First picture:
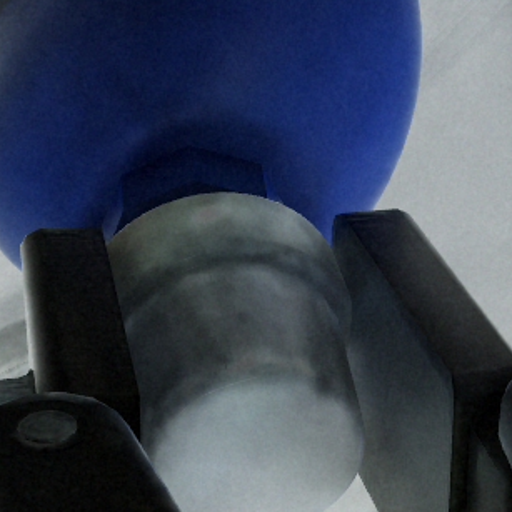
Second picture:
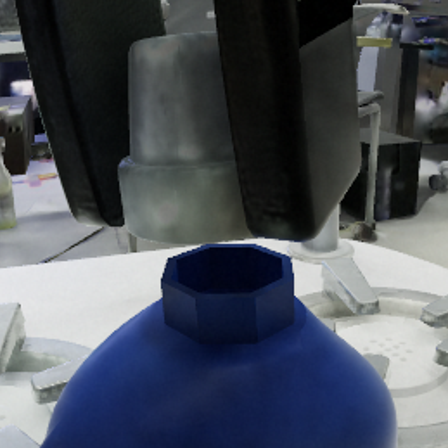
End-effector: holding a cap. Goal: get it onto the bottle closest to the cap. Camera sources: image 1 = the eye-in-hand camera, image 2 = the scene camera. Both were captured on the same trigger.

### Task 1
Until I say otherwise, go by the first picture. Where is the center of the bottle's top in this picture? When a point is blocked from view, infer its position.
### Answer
(198, 265)

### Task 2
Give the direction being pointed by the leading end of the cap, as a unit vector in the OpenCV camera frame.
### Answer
[-0.05, -0.53, 0.85]

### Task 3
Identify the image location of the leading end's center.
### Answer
(209, 297)

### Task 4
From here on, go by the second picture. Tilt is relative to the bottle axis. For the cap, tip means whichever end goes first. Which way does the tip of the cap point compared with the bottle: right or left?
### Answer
Right

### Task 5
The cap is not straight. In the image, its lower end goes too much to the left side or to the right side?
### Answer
right

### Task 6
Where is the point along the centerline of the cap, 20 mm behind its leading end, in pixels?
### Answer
(203, 63)

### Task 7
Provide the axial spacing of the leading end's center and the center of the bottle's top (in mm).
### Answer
8.0 mm

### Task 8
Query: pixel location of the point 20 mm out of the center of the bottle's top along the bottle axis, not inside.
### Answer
(226, 124)

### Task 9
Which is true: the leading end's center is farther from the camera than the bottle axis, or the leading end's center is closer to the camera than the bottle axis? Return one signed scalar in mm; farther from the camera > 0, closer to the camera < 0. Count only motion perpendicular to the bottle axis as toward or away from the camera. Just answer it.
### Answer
-1.3

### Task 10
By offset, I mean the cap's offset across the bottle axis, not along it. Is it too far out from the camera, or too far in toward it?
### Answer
Too far in toward the camera, 1.3 mm.

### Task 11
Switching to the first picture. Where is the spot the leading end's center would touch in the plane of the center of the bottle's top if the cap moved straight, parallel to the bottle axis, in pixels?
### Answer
(204, 250)

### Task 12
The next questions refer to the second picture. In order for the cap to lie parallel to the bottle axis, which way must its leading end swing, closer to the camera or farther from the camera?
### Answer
farther

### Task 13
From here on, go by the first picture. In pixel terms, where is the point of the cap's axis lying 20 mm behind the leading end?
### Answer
(249, 431)

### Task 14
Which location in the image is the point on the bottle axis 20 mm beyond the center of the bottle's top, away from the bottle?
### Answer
(212, 391)

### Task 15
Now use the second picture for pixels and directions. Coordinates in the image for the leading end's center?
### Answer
(217, 216)

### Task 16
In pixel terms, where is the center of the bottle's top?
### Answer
(228, 267)

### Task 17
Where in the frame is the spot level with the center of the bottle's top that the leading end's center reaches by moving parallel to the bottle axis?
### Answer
(219, 271)
